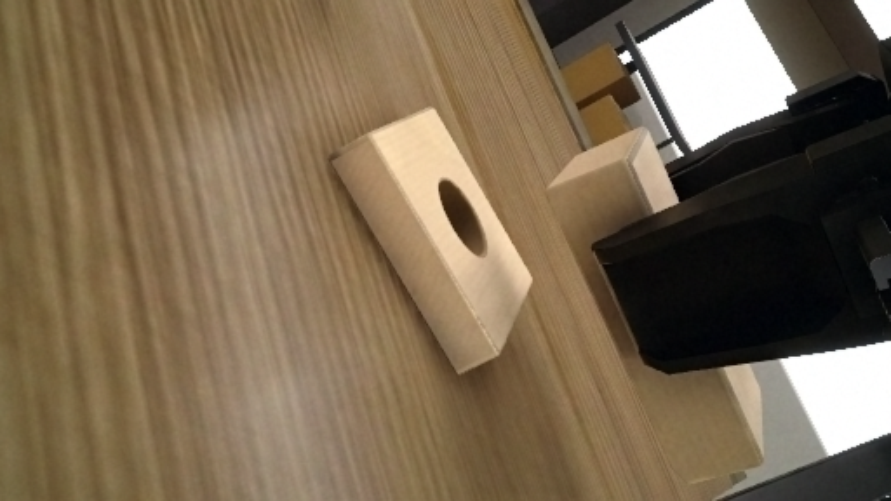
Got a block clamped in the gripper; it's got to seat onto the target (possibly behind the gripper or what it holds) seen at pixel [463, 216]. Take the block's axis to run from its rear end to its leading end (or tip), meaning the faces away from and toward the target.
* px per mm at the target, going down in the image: 5.0
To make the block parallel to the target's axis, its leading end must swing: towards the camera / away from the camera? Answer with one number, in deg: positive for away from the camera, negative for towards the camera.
-3.9
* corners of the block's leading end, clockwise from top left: [569, 158], [688, 412], [681, 491], [539, 192]
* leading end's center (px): [622, 315]
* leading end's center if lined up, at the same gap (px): [546, 172]
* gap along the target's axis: 19 mm
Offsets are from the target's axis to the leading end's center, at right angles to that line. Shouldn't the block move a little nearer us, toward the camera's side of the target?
Yes
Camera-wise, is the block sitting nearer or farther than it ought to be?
farther
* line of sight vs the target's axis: 71.9 degrees
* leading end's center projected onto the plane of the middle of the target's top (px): [536, 353]
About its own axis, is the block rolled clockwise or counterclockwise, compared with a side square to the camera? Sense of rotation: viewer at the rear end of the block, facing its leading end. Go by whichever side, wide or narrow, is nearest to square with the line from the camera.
counterclockwise
